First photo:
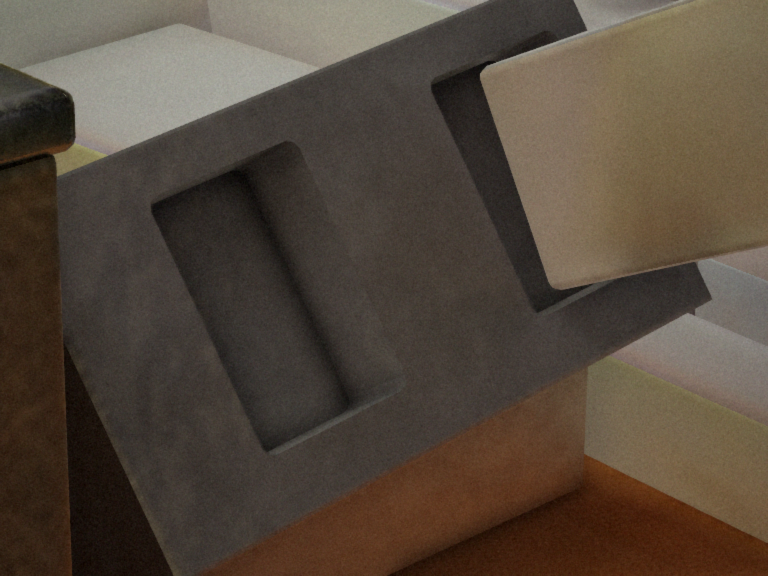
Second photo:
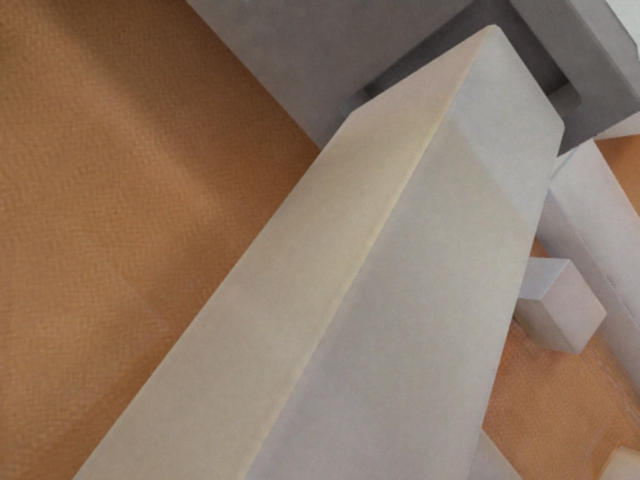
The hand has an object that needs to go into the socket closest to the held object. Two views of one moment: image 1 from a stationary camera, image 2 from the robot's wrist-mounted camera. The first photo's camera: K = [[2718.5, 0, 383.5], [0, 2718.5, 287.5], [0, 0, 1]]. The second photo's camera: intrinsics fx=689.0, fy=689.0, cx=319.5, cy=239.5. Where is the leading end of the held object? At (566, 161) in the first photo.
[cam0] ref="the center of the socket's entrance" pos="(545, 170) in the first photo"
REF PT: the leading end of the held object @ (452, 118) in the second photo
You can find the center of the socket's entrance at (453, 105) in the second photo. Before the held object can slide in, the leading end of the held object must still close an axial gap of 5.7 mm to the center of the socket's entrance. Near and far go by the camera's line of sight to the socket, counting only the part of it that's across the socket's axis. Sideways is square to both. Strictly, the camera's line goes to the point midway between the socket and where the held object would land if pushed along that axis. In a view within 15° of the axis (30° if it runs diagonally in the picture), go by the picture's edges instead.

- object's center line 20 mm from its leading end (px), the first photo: (633, 142)
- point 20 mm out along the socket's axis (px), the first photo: (608, 141)
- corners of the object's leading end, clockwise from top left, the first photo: (473, 71), (583, 33), (655, 247), (548, 293)
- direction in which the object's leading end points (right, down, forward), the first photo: [-0.57, 0.13, 0.81]
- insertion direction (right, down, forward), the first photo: [-0.55, 0.24, 0.80]
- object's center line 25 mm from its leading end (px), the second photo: (423, 173)
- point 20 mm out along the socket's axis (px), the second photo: (440, 143)
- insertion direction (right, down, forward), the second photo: [0.30, -0.57, 0.77]
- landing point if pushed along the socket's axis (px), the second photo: (455, 108)
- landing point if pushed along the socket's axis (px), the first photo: (548, 169)
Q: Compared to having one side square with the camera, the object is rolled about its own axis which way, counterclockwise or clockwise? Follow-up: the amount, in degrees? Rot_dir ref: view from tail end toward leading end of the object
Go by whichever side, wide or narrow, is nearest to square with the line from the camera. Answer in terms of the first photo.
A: 4° counterclockwise
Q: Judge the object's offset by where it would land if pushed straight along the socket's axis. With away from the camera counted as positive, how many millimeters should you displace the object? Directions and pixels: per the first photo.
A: -1 mm
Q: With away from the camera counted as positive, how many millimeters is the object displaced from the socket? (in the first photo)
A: 1 mm
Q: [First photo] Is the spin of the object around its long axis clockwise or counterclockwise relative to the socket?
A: clockwise
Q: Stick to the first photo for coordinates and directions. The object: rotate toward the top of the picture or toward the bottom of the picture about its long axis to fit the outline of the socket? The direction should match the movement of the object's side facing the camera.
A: down
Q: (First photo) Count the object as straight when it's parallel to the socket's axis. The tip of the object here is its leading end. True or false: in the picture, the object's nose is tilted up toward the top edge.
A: True
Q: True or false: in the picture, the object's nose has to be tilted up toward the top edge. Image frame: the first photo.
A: False
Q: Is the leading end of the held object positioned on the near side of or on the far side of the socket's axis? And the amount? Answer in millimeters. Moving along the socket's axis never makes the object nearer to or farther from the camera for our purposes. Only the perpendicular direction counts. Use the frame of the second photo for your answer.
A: 0 mm
